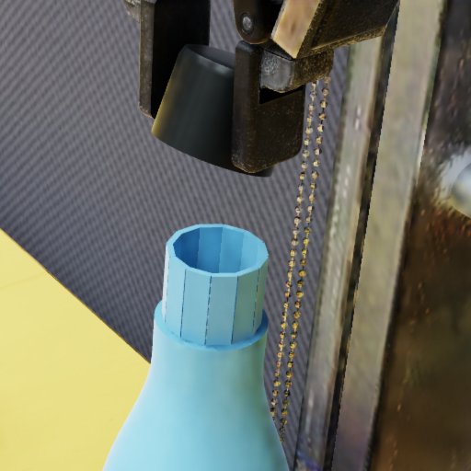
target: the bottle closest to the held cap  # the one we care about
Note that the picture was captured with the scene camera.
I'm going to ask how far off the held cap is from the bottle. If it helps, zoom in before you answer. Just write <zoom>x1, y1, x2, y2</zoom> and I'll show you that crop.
<zoom>50, 20, 340, 310</zoom>
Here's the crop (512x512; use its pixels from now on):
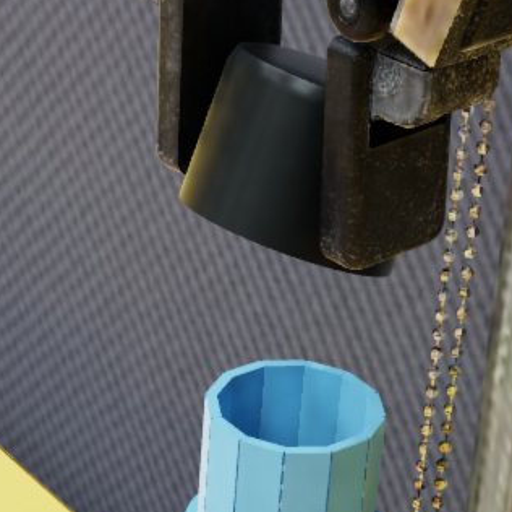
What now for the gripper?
Swing the held cap's rear end 15° to the left and 18° toward the viewer, pivoting on its bottom. Shift the held cap 4.2 mm to the right and 9.4 mm away from the viewer. Then slide it straight on.
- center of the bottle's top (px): (295,404)
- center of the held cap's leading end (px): (285,234)
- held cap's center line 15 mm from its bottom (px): (316,149)
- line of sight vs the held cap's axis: 81°
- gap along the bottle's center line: 38.3 mm
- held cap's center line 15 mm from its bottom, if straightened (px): (292,152)
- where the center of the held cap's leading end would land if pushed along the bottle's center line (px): (269,430)
